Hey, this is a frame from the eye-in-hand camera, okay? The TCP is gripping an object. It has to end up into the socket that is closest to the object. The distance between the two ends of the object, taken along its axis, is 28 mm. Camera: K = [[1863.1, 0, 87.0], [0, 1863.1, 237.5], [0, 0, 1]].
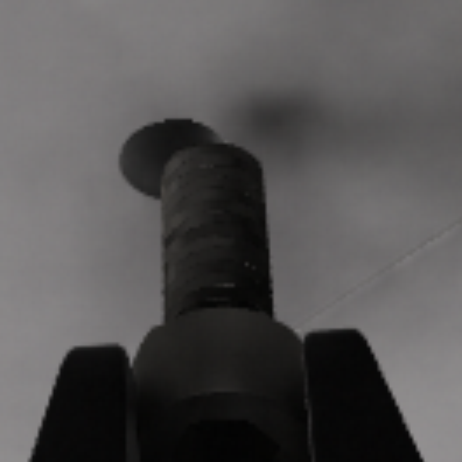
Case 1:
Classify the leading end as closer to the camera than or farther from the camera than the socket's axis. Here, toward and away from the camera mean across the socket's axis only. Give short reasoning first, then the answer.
Leading end at [212, 175], socket at [174, 161]
Gap along the axis ≈ 5.5 mm
Pushed straight in, it lands at [209, 129]
Its miss has a component of 30.1 px closer to the camera
Scale that way ≈ 9.04 px/mm
Offset = 30.1 / 9.04 = 3.3 mm
So: closer
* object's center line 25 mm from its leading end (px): [223, 416]
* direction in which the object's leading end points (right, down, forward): [0.02, -0.70, 0.72]
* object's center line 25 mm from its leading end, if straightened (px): [223, 419]
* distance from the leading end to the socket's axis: 4.5 mm
